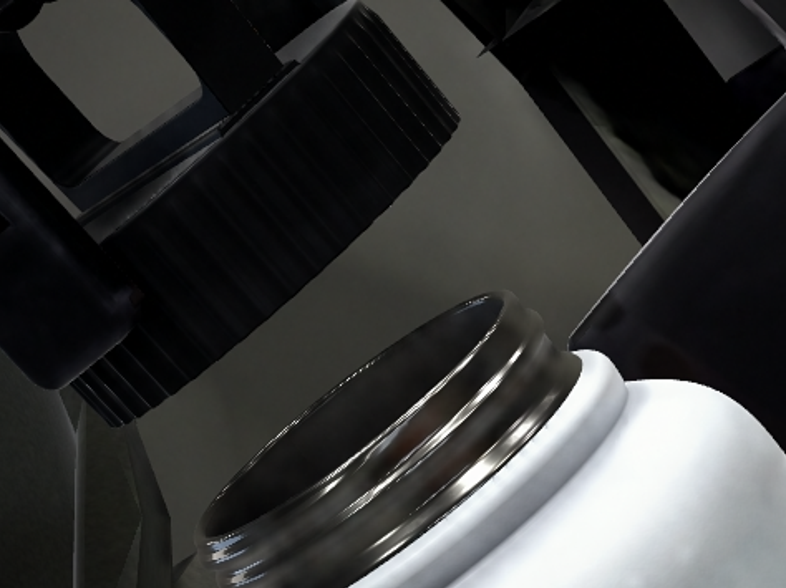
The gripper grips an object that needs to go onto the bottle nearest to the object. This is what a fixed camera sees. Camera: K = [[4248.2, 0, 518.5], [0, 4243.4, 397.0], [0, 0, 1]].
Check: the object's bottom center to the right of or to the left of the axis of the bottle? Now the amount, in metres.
right, 0.0054 m
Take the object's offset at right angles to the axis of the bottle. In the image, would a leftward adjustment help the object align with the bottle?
Yes
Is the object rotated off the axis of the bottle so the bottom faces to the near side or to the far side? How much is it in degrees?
near side, 1°
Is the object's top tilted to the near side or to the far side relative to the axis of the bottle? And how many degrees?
far side, 1°
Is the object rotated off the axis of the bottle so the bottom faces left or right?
right
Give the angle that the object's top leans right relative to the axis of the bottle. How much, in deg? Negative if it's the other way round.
-4
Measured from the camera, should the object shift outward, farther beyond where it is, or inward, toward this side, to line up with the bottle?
Inward
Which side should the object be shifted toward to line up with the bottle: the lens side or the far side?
the lens side
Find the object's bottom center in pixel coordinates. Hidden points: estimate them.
(286,272)
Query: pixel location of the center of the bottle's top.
(350,413)
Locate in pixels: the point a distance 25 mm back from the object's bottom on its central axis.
(171,144)
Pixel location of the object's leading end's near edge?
(302,291)
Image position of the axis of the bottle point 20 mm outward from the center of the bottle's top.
(263,303)
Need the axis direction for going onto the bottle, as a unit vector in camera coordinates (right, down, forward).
[0.60, 0.78, 0.18]
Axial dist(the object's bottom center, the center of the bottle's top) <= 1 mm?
no
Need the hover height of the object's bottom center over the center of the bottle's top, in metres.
0.0187 m
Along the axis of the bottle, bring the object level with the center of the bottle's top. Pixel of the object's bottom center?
(365,371)
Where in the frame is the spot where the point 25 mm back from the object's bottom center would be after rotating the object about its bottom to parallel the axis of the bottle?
(180,137)
